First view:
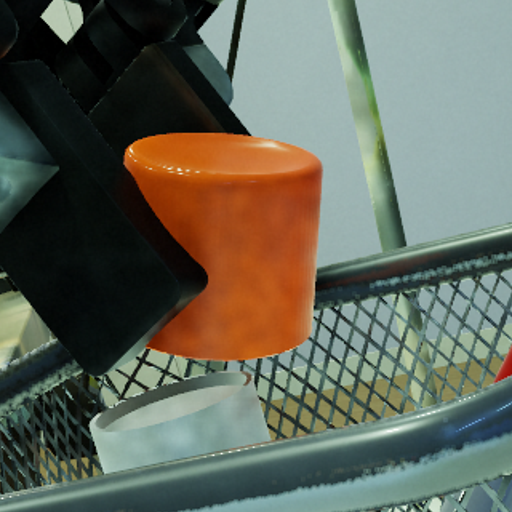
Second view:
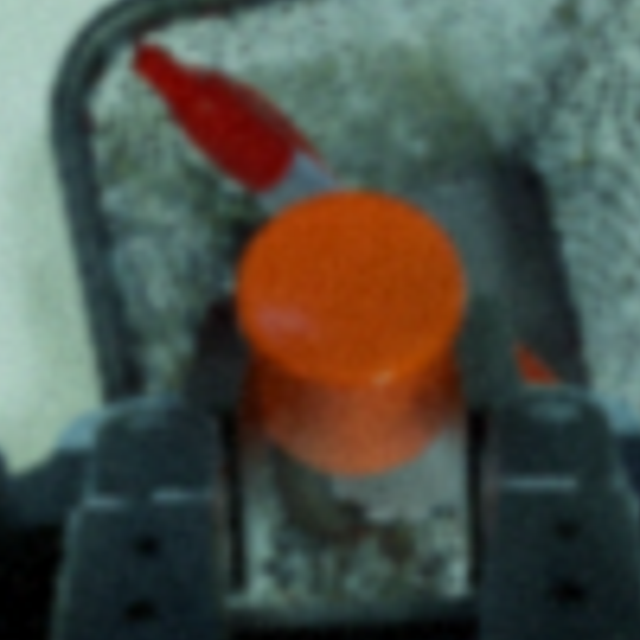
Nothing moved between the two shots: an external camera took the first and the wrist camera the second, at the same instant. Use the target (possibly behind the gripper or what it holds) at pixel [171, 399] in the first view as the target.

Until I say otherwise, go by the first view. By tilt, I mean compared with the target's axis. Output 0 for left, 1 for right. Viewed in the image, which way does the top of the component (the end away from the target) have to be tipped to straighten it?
0
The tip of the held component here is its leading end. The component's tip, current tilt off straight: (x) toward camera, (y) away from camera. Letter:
y
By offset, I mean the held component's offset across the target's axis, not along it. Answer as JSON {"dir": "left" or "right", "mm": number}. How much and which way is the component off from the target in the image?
{"dir": "right", "mm": 9.1}
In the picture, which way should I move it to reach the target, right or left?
left
